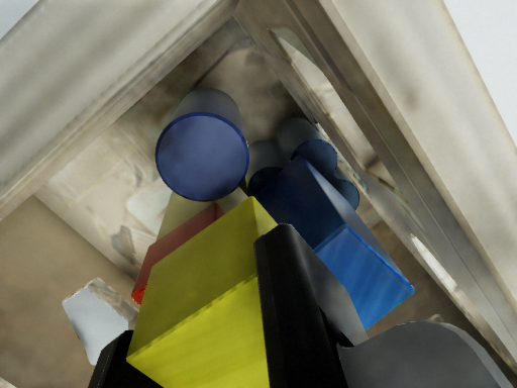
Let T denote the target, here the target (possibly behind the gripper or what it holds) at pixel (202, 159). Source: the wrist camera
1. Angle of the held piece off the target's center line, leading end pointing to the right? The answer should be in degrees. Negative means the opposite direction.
0
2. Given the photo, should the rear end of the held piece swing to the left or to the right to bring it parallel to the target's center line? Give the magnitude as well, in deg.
0°
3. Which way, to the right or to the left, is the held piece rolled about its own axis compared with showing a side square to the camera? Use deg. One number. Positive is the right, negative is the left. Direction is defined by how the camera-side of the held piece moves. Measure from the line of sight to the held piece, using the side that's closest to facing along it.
-36
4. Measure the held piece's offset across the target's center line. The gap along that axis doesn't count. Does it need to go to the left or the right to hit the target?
left
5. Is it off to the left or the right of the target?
right
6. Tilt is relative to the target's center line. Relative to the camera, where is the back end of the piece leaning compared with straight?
Away from the camera
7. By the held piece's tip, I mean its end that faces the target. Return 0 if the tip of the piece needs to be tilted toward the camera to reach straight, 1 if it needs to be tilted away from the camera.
1
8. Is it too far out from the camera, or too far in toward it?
Too far out from the camera, 15.9 mm.
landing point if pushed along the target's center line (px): (235, 207)
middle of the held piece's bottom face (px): (240, 272)
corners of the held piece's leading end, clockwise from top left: (151, 265), (252, 193), (324, 277), (230, 337)
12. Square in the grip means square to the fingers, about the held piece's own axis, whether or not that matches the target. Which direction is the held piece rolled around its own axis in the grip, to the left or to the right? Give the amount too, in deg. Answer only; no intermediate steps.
right, 1°
